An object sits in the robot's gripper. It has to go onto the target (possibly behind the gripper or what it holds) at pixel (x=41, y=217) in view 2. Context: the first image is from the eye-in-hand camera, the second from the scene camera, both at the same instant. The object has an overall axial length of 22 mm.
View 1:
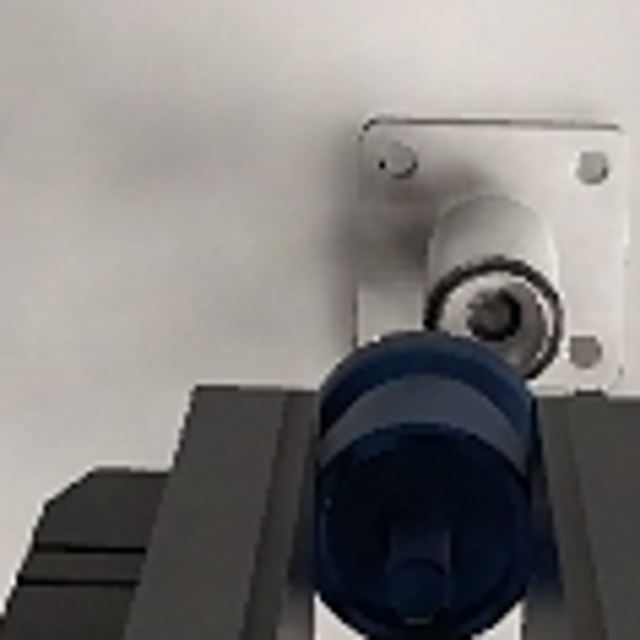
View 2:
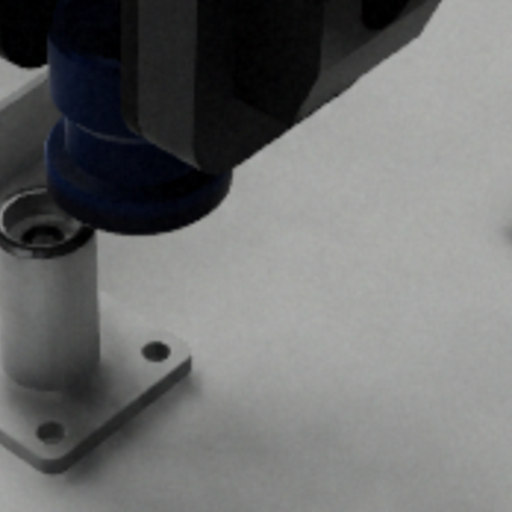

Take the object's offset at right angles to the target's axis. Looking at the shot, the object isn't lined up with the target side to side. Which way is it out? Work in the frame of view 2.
Right
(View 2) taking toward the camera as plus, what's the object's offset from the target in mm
-2 mm
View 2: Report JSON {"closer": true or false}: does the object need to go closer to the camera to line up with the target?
{"closer": true}
